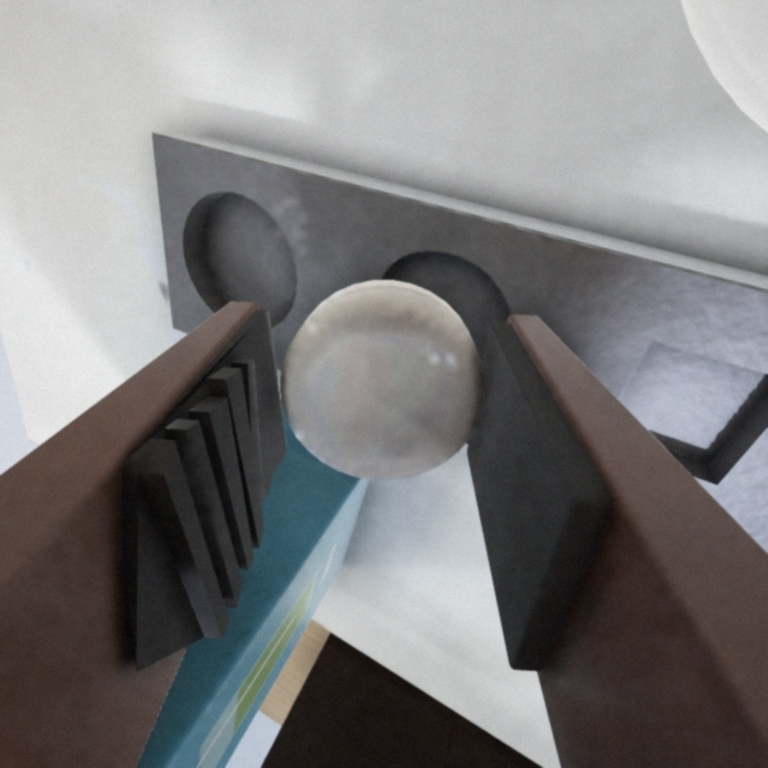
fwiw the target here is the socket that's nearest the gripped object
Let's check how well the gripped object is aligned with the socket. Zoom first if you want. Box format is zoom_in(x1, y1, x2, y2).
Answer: zoom_in(240, 210, 600, 570)
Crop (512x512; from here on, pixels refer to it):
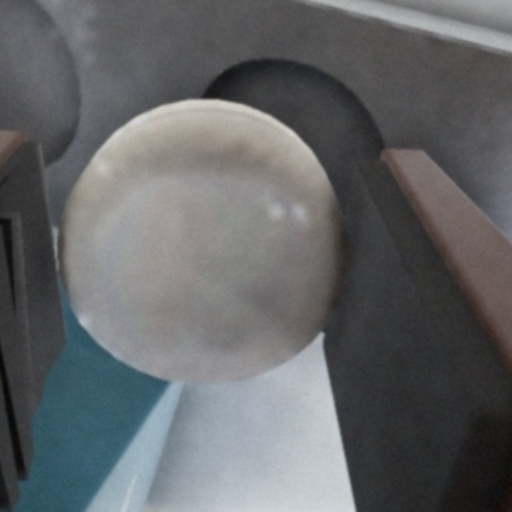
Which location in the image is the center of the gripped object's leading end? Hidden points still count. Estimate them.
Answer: (205, 228)
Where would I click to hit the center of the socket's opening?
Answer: (272, 172)
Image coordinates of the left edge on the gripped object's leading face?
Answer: (77, 222)
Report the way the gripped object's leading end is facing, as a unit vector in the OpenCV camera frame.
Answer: [0.03, -0.40, 0.91]
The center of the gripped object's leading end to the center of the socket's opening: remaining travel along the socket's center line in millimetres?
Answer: 29 mm
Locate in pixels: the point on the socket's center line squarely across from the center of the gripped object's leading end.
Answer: (207, 250)
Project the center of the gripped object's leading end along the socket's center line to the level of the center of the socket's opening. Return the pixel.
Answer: (271, 154)
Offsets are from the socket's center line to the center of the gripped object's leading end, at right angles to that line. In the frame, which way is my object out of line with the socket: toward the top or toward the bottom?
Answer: top
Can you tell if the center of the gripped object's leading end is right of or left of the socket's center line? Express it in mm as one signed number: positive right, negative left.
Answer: 0
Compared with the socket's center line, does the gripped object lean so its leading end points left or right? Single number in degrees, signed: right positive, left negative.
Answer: -20
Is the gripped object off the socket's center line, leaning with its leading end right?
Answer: No
